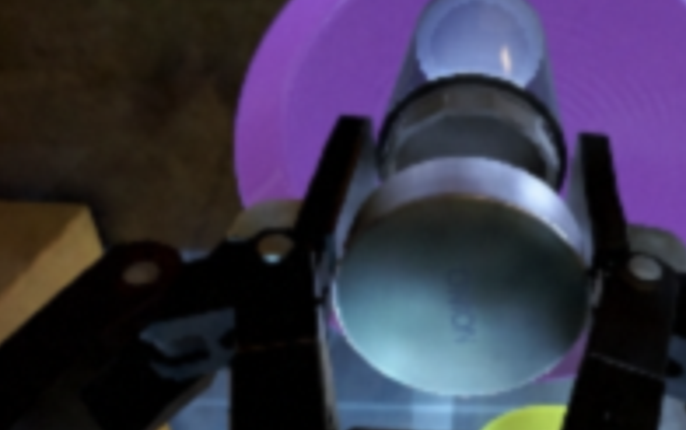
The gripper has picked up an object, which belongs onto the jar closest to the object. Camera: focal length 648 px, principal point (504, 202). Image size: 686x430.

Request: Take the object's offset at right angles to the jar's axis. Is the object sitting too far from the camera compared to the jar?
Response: Yes
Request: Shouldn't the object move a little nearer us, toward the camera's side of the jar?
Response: Yes
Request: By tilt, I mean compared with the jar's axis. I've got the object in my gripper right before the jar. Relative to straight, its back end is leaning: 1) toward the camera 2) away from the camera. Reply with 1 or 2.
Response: 1
